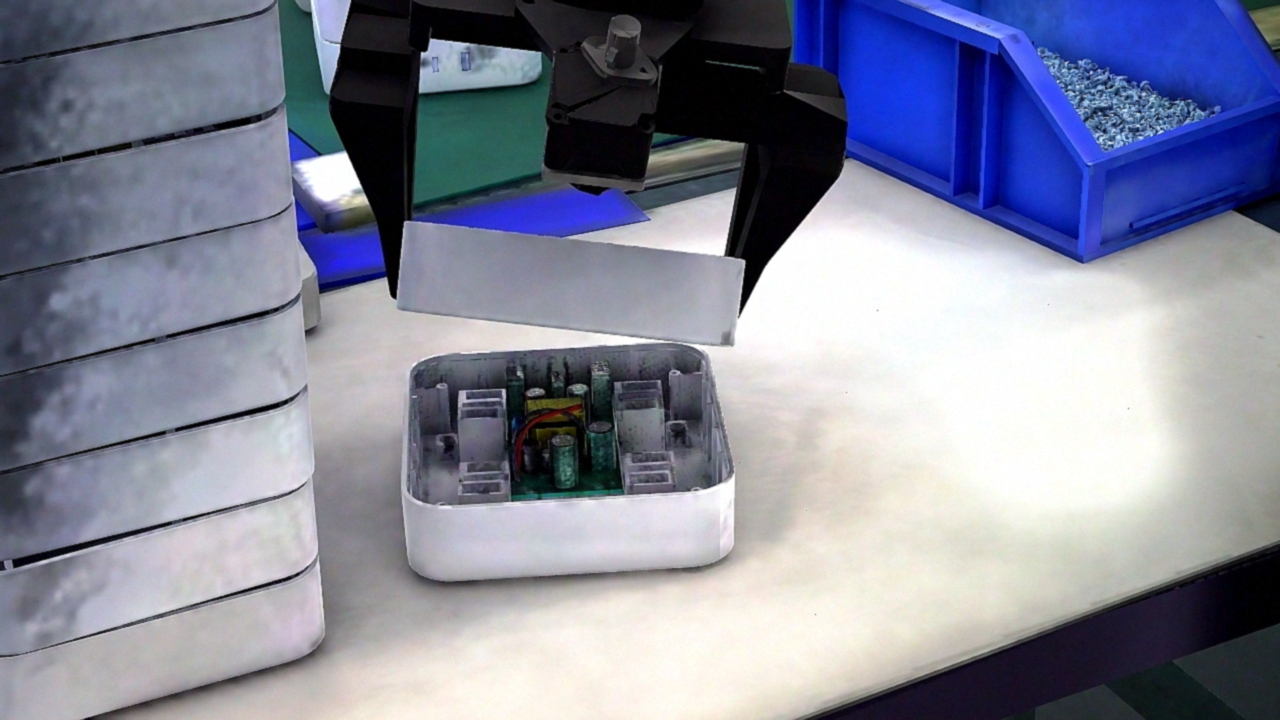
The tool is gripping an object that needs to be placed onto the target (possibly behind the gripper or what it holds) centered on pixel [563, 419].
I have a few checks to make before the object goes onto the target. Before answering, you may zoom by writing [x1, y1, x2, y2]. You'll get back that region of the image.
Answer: [310, 0, 890, 580]
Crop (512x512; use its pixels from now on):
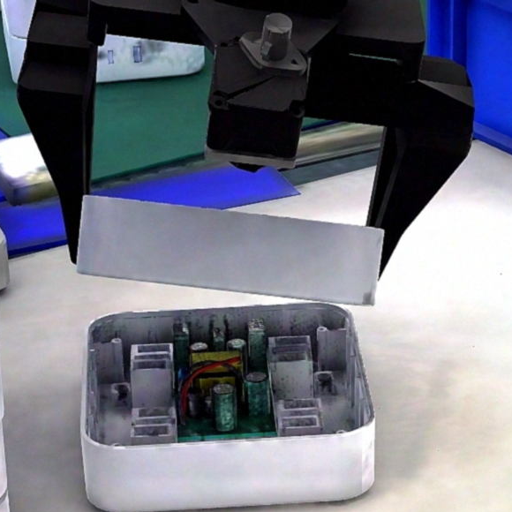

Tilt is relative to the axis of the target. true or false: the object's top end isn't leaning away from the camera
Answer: false

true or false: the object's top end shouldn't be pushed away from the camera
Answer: true

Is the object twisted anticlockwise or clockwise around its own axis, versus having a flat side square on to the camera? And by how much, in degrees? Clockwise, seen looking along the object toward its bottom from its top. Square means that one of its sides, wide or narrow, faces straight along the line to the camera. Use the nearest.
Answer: anticlockwise, 2°

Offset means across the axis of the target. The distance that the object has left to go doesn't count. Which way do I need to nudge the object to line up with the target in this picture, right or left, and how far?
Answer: Left, 1 mm

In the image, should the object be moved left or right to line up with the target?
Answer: Left

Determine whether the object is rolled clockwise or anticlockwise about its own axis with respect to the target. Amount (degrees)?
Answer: clockwise, 2°

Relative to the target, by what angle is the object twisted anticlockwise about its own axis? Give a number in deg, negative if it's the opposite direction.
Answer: -2

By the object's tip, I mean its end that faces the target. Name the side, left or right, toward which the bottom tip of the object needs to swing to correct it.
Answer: right

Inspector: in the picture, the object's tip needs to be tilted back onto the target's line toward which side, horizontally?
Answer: Right

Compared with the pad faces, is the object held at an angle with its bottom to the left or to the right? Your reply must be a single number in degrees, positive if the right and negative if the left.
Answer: 0

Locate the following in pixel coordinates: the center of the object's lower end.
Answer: (222, 289)

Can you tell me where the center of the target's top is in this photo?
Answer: (223, 370)

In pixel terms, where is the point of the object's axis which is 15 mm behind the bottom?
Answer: (227, 243)

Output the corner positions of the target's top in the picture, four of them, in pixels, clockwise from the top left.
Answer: (83, 312), (350, 298), (380, 434), (78, 452)

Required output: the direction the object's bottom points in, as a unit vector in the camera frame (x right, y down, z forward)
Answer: [-0.11, 0.99, 0.02]

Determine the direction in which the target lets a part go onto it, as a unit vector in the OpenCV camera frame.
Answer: [0.02, 0.89, 0.46]

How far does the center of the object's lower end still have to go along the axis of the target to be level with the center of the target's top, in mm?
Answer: 30 mm

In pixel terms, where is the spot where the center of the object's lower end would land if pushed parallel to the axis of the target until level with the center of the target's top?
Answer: (225, 369)

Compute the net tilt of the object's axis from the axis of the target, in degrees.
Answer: 27°
